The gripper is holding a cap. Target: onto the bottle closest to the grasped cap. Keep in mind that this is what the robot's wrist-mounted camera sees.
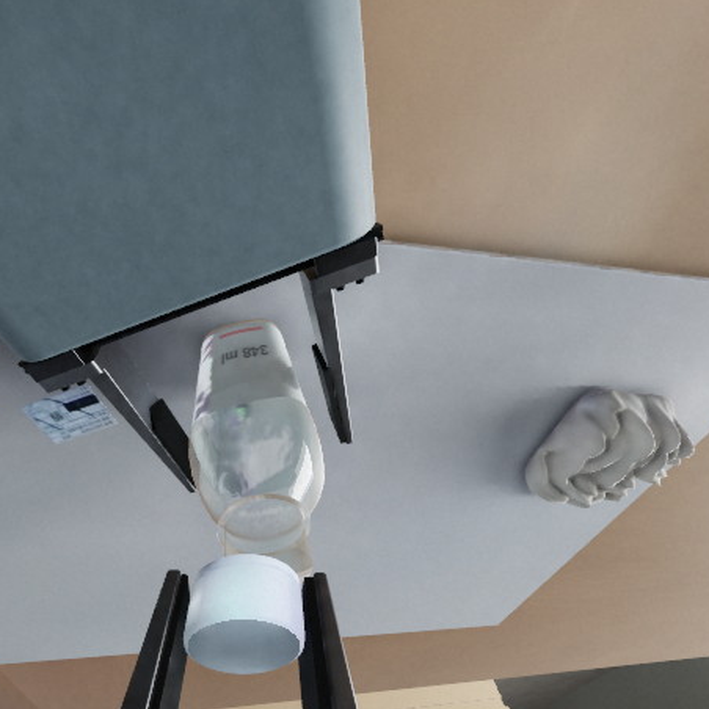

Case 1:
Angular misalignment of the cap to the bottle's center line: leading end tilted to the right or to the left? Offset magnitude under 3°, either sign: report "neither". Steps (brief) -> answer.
Leading end at (247, 587)
20 mm back along its center line: (244, 647)
If it were straight, that would be at (250, 649)
The difference has a component of 6.0 px to the left
At about 3.29 px/mm, that's 6.0 / 3.29 = 1.8 mm
Its back end leans asin(1.8 / 20) = 5° that way, so its leading end points to the right
So: right
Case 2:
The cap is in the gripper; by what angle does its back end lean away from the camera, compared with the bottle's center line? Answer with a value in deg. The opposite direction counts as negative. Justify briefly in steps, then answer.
Leading end at (247, 587)
20 mm back along its center line: (244, 647)
If it were straight, that would be at (250, 649)
The difference has a component of 1.9 px nearer to the camera
At about 1.34 px/mm, that's 1.9 / 1.34 = 1.4 mm
Its back end leans asin(1.4 / 20) = 4° that way, so its leading end points further from the camera
So: -4
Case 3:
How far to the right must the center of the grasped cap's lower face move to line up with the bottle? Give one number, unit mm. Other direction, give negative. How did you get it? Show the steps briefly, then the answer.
Leading end at (247, 587), bottle at (269, 571)
Gap along the axis ≈ 5.7 mm
Pushed straight on, it lands at (246, 573)
Its miss has a component of 22.7 px to the left
Scale that way ≈ 2.73 px/mm
Offset = 22.7 / 2.73 = 8.3 mm
So: 8.3
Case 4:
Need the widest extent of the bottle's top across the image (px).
89
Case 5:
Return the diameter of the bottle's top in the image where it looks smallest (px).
49
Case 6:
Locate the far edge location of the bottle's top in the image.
(270, 594)
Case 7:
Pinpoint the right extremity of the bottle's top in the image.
(313, 566)
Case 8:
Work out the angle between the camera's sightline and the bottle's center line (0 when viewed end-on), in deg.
59
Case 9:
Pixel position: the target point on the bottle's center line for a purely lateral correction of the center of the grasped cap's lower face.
(270, 586)
